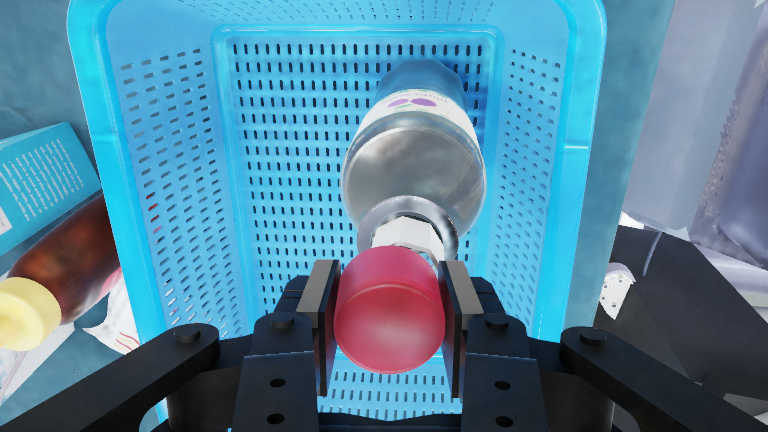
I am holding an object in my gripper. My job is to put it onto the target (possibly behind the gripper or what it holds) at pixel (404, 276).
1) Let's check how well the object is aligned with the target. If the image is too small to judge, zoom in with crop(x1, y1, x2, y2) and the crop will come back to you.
crop(300, 190, 500, 390)
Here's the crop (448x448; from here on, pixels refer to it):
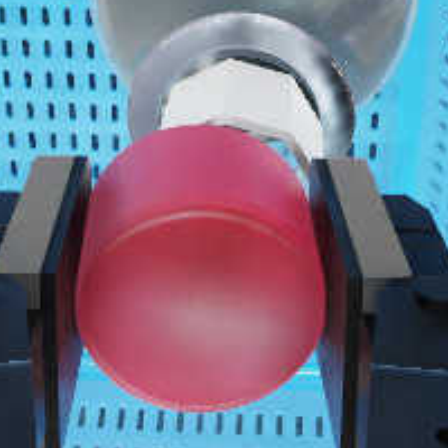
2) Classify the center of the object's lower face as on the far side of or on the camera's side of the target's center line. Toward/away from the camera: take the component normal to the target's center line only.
Far side
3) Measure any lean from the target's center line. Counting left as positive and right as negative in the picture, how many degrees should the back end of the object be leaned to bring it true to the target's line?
5°
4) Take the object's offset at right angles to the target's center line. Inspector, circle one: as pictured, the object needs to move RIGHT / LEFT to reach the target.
Right
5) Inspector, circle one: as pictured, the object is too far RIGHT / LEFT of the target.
Left
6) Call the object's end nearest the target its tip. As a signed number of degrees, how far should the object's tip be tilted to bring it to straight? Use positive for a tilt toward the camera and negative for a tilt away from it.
+3°
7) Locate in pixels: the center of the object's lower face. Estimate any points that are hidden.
(198, 226)
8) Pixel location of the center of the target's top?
(233, 194)
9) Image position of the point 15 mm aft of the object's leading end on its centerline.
(200, 287)
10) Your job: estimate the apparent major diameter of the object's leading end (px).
224
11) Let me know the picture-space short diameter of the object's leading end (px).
196
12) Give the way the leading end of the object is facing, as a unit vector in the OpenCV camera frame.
[-0.01, -0.37, 0.93]
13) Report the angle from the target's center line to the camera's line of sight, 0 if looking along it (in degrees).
31
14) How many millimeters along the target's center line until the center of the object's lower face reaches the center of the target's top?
4.4 mm
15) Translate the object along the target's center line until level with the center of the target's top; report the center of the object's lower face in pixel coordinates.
(200, 208)
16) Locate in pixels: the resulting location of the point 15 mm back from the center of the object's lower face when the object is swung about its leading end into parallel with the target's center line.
(189, 293)
